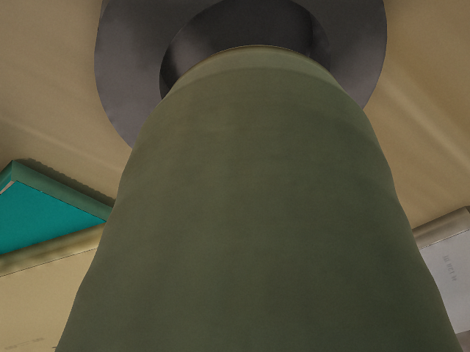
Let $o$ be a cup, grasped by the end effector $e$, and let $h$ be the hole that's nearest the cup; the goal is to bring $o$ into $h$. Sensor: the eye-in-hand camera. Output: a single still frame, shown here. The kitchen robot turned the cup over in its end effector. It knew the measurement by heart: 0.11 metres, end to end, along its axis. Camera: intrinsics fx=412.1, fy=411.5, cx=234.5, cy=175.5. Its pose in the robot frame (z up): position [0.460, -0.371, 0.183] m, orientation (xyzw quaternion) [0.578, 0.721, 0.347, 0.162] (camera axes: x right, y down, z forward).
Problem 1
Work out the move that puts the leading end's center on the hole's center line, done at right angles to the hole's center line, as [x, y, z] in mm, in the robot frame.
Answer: [5.4, 7.0, 0.0]
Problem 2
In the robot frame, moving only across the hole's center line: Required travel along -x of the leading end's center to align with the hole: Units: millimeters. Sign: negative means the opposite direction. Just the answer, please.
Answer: -5.4
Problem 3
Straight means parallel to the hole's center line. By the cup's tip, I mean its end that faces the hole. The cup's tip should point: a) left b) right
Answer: a
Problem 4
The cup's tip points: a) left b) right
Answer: b
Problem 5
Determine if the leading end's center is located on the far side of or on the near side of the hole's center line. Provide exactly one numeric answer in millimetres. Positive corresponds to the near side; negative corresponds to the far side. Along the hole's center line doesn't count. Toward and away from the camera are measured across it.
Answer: 8.4
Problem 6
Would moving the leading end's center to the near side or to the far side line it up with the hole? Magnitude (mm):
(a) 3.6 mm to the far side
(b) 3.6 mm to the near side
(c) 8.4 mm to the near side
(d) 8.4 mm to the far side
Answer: d
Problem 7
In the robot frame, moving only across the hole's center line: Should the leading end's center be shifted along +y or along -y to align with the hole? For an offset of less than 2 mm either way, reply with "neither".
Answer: +y
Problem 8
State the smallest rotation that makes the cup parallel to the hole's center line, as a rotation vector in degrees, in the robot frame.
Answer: [-11, -4, 0]
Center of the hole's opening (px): (246, 80)
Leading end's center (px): (253, 122)
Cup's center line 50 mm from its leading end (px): (254, 238)
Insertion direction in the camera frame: [-0.17, -0.69, 0.71]
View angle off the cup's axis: 38°
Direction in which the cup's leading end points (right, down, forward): [0.03, -0.71, 0.71]
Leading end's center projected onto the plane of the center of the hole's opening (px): (234, 66)
